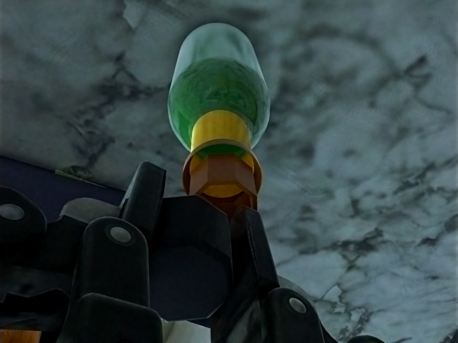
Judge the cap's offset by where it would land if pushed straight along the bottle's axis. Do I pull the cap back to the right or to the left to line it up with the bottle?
right
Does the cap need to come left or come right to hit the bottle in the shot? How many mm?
Right, 11.2 mm
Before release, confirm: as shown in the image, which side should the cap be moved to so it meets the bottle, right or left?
Right
